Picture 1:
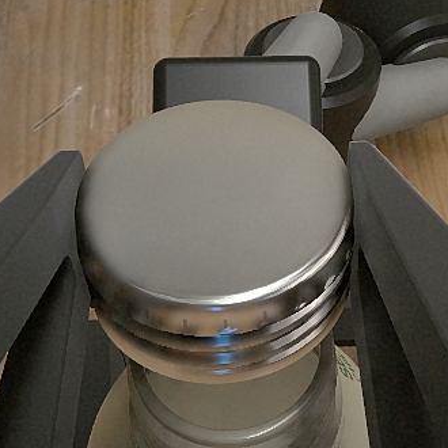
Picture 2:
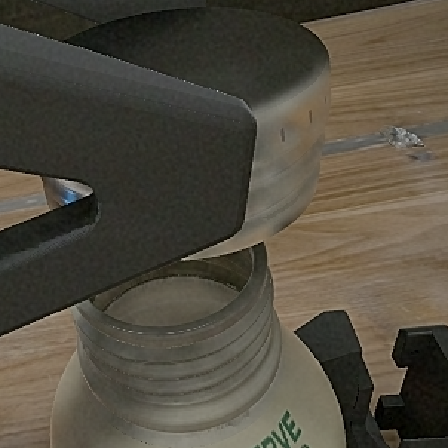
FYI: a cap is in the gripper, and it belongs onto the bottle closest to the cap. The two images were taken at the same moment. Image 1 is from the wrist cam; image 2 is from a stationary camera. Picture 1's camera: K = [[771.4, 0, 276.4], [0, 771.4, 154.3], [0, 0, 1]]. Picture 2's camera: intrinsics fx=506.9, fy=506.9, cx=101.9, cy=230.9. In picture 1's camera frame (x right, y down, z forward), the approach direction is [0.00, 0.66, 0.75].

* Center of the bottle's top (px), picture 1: (231, 340)
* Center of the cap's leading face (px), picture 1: (221, 264)
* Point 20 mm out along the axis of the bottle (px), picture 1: (225, 271)
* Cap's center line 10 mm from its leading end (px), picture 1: (217, 221)
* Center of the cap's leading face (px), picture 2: (175, 168)
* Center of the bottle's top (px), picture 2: (163, 255)
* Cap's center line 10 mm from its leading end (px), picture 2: (172, 106)
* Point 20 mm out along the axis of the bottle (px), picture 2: (146, 153)
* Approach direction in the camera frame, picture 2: [0.19, 0.75, 0.64]
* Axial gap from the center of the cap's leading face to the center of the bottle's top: 1.62 cm
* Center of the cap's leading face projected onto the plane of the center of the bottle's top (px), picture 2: (185, 249)
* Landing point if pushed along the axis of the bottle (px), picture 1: (226, 319)
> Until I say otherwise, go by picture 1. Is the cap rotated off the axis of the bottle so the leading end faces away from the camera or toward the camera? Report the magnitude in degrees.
3 degrees toward
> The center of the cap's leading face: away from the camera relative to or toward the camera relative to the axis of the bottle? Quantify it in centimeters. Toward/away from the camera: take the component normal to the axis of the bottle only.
0.38 cm away
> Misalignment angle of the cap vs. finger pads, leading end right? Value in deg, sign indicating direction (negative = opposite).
0
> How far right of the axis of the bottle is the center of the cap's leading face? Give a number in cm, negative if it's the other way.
-0.05
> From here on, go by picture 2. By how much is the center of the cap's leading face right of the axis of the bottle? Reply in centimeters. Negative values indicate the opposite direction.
0.38
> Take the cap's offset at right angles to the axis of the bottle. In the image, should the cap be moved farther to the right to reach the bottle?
No
